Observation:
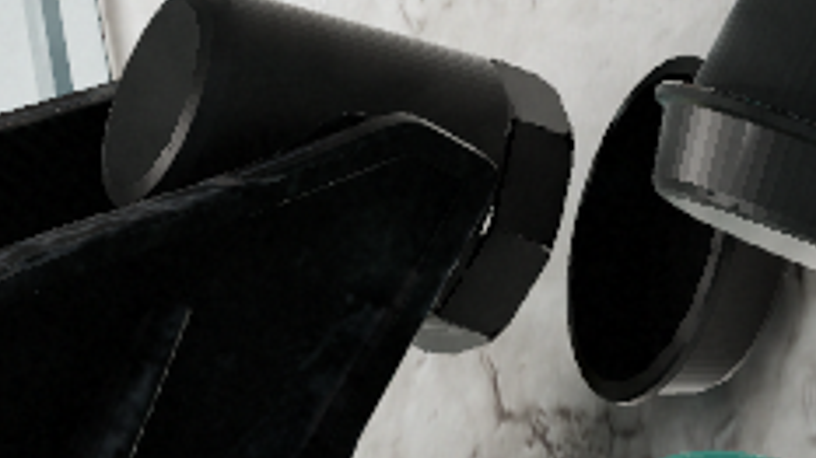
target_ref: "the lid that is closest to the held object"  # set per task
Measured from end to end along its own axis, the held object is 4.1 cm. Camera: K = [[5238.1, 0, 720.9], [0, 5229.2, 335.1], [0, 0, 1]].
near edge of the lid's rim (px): [713, 243]
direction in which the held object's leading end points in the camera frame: [0.84, 0.30, 0.46]
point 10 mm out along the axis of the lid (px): [558, 206]
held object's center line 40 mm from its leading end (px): [160, 96]
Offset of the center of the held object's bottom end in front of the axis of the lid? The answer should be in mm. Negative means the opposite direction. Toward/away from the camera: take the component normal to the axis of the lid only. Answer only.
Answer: -18.3
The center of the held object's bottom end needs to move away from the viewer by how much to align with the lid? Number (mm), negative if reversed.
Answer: -18.3
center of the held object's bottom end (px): [499, 218]
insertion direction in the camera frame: [0.87, 0.21, 0.44]
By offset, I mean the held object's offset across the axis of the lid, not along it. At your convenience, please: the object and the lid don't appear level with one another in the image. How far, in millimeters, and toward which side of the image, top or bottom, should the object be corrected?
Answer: Toward the top, 2.7 mm
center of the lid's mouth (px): [645, 227]
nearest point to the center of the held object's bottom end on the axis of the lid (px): [575, 210]
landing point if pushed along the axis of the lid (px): [567, 235]
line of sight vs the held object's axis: 65 degrees
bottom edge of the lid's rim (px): [608, 381]
